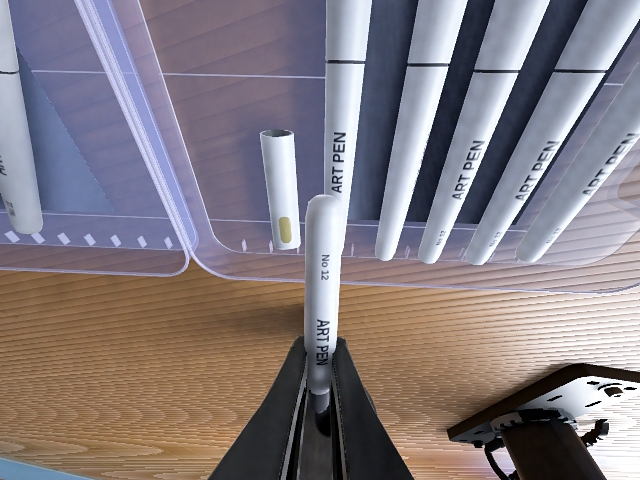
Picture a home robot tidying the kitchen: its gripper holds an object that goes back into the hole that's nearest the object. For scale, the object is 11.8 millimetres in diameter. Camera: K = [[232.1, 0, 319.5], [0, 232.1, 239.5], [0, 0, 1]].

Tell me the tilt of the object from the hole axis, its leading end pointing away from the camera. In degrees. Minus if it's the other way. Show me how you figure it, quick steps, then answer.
Leading end at (318, 411)
50 mm back along its center line: (321, 337)
If it were straight, that would be at (319, 358)
The difference has a component of 21.9 px farther from the camera
At about 2.83 px/mm, that's 21.9 / 2.83 = 7.7 mm
Its back end leans asin(7.7 / 50) = 9° that way, so its leading end points closer to the camera
So: -9
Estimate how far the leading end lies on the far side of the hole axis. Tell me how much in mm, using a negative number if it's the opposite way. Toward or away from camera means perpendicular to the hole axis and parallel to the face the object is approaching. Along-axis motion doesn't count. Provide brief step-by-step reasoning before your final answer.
Leading end at (318, 411), hole at (329, 418)
Gap along the axis ≈ 0.6 mm
Pushed straight in, it lands at (318, 411)
Its miss has a component of 5.8 px farther from the camera
Scale that way ≈ 2.63 px/mm
Offset = 5.8 / 2.63 = 2.2 mm
So: 2.2
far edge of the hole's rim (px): (330, 402)
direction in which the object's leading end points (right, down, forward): [-0.03, 0.88, 0.47]
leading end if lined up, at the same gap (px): (329, 418)
